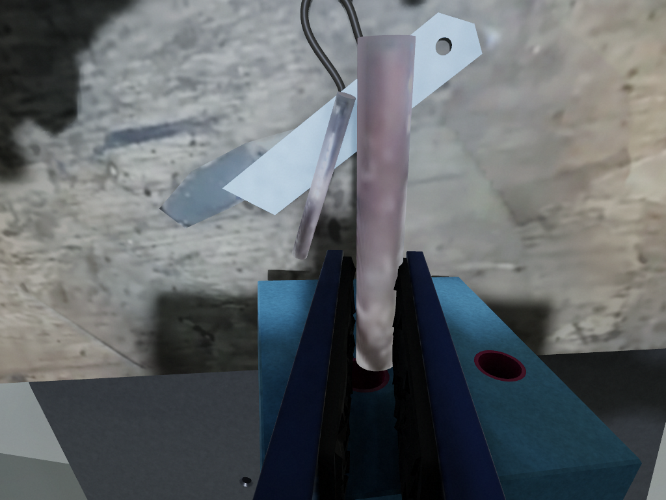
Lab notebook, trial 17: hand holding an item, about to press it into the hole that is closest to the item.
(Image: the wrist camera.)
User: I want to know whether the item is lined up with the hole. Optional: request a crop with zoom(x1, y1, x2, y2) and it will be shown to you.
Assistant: zoom(260, 210, 500, 450)
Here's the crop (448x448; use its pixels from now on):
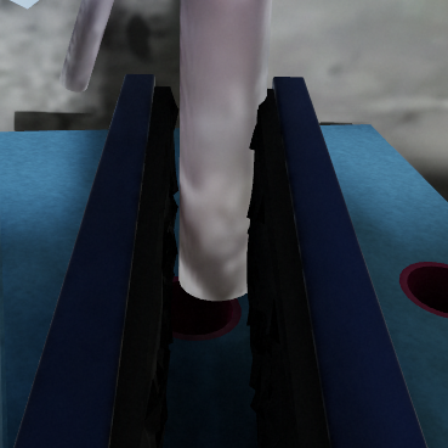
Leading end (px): x=217, y=277
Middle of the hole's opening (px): x=191, y=307
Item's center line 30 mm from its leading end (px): x=223, y=70
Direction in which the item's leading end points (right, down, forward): [0.02, 0.91, 0.40]
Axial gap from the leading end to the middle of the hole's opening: 5.4 mm
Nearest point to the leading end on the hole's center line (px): x=195, y=274
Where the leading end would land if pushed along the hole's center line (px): x=213, y=310
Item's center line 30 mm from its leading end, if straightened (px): x=246, y=69
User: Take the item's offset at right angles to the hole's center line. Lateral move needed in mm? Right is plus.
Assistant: -3.0 mm
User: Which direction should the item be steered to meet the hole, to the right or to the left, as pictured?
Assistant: It should be steered to the left.
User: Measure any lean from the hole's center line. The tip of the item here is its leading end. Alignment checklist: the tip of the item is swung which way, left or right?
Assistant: right
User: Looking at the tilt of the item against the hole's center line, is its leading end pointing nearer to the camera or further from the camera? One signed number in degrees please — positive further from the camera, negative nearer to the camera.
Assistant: 1
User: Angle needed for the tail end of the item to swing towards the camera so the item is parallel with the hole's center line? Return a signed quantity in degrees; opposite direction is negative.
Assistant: -1
